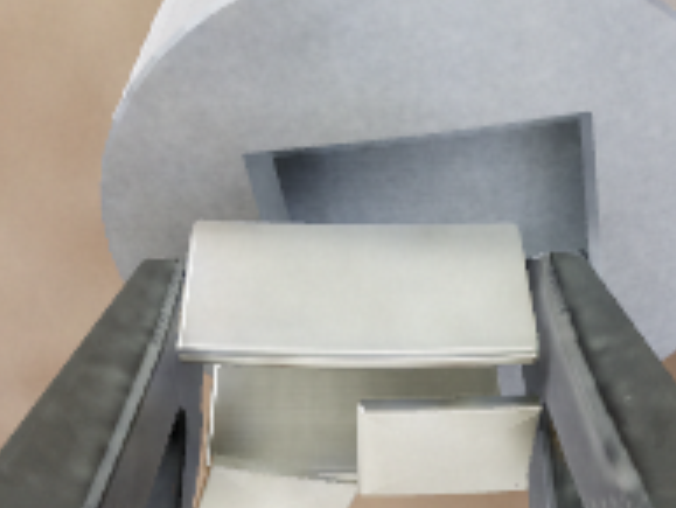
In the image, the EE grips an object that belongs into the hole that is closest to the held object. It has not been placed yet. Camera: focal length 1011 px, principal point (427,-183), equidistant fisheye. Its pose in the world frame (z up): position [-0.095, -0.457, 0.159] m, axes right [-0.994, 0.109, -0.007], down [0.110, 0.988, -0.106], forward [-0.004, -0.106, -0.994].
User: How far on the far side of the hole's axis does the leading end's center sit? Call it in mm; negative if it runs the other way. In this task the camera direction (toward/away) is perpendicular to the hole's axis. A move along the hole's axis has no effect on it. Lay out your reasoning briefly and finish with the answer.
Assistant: Leading end at (355,285), hole at (434,243)
Gap along the axis ≈ 7.5 mm
Pushed straight in, it lands at (357,240)
Its miss has a component of 3.0 px towards the camera
Scale that way ≈ 6.37 px/mm
Offset = 3.0 / 6.37 = 0.5 mm
Answer: -0.5
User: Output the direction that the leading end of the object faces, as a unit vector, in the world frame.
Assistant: [0.00, -0.54, -0.84]
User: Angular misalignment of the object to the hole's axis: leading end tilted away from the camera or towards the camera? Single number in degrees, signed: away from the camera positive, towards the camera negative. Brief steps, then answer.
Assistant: If it were straight, the object would be seen about 45° from end-on
It's seen about 53° from end-on
Its rear end leans 53 - 45 = 8° away from the camera, so its leading end points towards the camera
Answer: -8
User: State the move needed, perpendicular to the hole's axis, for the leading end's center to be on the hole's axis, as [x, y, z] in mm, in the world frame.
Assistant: [-8.7, 1.4, -0.5]
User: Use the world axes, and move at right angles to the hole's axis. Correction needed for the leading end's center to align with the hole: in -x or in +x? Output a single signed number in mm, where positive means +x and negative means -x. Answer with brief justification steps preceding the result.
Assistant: Move right ≈ 8.8 mm, along [-0.99, 0.11, -0.04]
Move away from the camera ≈ 0.5 mm, along [0.12, 0.91, -0.41]
x: 8.8 × -0.99 + 0.5 × 0.12 = -8.7 mm
Answer: -8.7
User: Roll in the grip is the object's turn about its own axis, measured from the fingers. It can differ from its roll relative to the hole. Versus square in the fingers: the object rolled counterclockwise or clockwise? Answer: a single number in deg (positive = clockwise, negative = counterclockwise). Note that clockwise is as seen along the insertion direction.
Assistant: 0
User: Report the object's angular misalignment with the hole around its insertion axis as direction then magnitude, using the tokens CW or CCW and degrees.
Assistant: CW 10
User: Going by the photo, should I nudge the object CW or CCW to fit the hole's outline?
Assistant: Nudge it 10° CCW.
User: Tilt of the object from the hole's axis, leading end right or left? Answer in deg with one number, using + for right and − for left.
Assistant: -2
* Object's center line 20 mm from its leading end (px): (357,445)
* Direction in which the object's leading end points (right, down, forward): [-0.06, -0.45, 0.89]
